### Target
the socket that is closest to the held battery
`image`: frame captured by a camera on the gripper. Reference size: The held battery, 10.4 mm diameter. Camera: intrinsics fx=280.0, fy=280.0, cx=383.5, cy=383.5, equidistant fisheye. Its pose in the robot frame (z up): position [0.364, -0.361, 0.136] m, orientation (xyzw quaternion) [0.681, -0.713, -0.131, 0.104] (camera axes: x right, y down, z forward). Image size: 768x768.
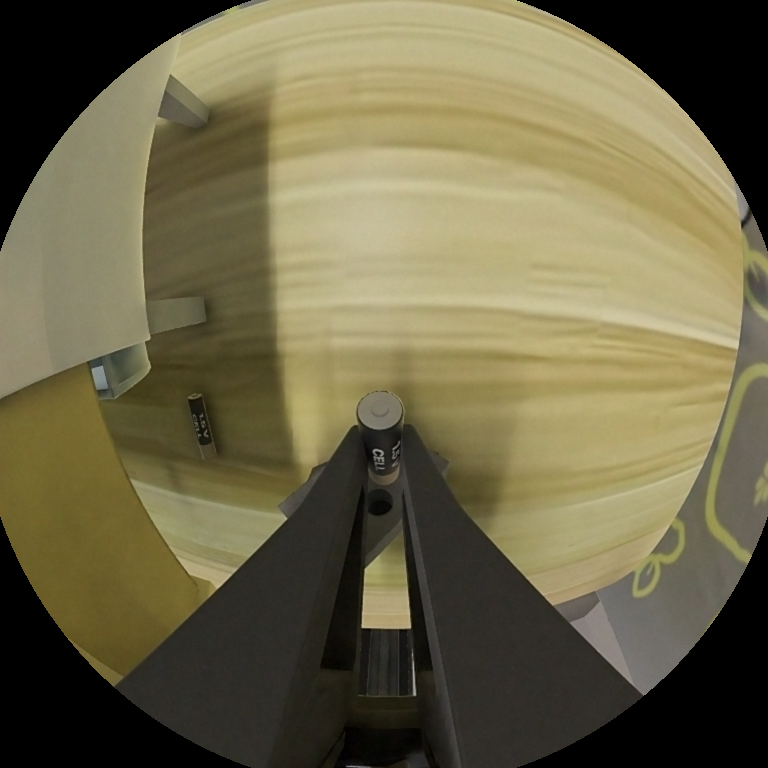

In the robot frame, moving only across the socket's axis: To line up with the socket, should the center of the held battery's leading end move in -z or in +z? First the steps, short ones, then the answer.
Move right ≈ -4.0 mm, along [0.07, -0.99, -0.15]
Move away from the camera ≈ -3.1 mm, along [0.42, 0.16, -0.89]
z: -4.0 × -0.15 + -3.1 × -0.89 = 3.4 mm
Answer: +z
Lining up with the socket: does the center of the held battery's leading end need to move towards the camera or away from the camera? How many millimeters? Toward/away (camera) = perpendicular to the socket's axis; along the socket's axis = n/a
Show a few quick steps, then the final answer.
Leading end at (383, 471), socket at (378, 502)
Gap along the axis ≈ 20.2 mm
Pushed straight in, it lands at (386, 493)
Its miss has a component of 6.9 px away from the camera
Scale that way ≈ 2.22 px/mm
Offset = 6.9 / 2.22 = 3.1 mm
Answer: towards, 3.1 mm
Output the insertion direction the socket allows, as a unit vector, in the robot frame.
[-0.90, 0.00, -0.43]
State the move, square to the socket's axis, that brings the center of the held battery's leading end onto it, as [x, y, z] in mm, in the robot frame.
[-1.6, 3.5, 3.4]
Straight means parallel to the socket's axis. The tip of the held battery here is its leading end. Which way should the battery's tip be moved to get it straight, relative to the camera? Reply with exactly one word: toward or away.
toward
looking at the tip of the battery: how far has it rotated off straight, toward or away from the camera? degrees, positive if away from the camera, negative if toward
+11°
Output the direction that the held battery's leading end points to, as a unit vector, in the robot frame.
[-0.81, 0.04, -0.58]
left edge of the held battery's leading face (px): (369, 473)
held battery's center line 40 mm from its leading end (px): (380, 417)
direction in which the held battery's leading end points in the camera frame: [0.02, 0.58, 0.82]
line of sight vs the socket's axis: 22°
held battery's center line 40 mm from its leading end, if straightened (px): (373, 392)
